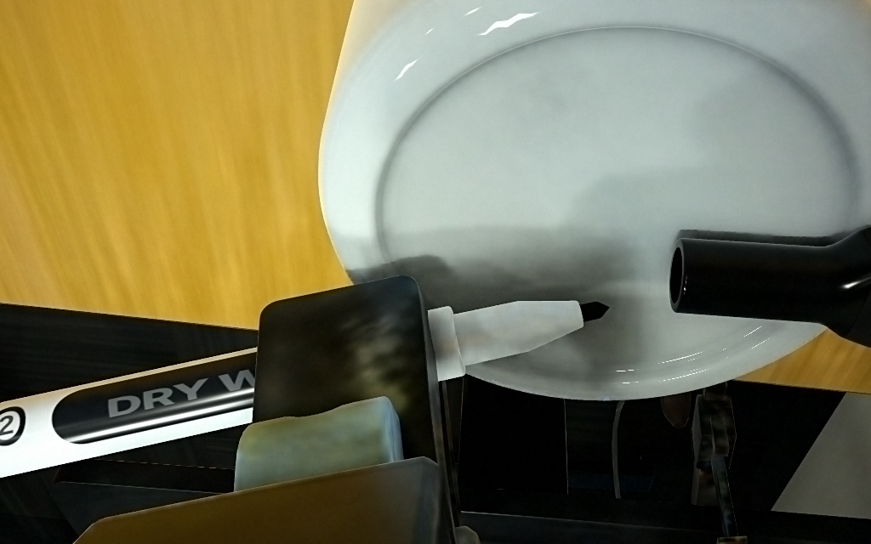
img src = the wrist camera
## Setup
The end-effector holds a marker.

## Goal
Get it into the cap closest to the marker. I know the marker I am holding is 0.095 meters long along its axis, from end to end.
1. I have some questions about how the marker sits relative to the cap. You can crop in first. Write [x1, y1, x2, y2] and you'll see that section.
[420, 100, 810, 490]
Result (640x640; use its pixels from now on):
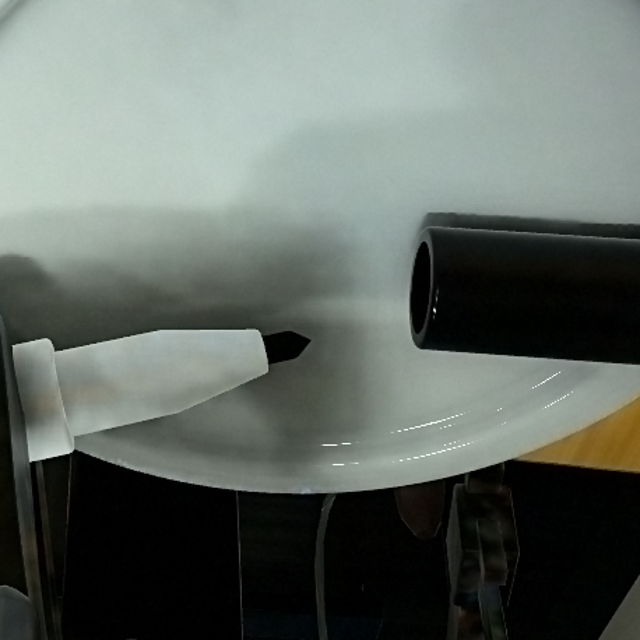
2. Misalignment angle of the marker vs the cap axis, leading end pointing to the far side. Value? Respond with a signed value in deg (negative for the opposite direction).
+1
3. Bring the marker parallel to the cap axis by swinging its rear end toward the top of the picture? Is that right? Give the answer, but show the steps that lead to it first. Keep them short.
Leading end at (311, 340)
20 mm back along its center line: (74, 392)
If it were straight, that would be at (69, 323)
The difference has a component of 67.8 px toward the bottom of the picture
At about 11.96 px/mm, that's 67.8 / 11.96 = 5.7 mm
Its rear end leans asin(5.7 / 20) = 17° that way, so its leading end points toward the top of the picture
=> yes
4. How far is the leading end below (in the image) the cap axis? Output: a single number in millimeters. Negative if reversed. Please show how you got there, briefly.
Leading end at (311, 340), cap at (420, 287)
Gap along the axis ≈ 8.0 mm
Pushed straight in, it lands at (409, 347)
Its miss has a component of 60.2 px toward the bottom of the picture
Scale that way ≈ 12.35 px/mm
Offset = 60.2 / 12.35 = 4.9 mm
=> +4.9
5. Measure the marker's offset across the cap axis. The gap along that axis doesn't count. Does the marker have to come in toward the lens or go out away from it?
in
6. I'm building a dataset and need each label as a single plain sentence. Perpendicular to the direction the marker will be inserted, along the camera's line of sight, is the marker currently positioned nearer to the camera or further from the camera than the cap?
It is positioned further from the camera.
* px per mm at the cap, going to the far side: 2.5
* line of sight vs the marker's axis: 82 degrees
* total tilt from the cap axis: 17 degrees
